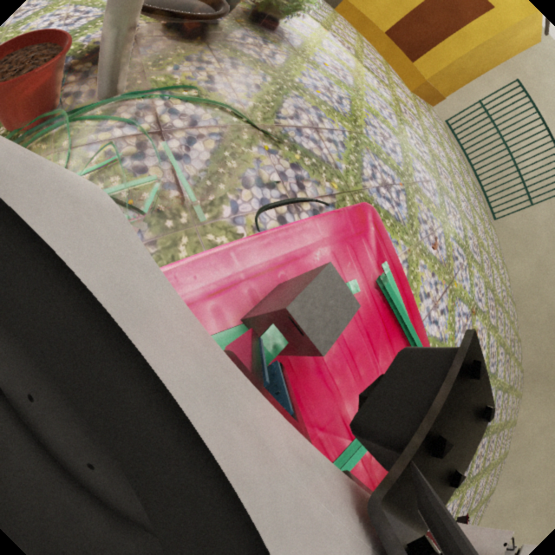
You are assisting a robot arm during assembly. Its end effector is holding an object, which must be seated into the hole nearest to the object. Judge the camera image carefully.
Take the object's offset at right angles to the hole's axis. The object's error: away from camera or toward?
Away from the camera.

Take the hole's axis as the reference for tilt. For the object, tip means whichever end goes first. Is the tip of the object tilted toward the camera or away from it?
away
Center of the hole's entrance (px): [296, 326]
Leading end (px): [280, 333]

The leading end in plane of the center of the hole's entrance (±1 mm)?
No
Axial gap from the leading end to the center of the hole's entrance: 9 mm
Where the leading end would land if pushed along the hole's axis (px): [290, 323]
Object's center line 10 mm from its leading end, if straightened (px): [269, 344]
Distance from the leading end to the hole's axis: 5 mm
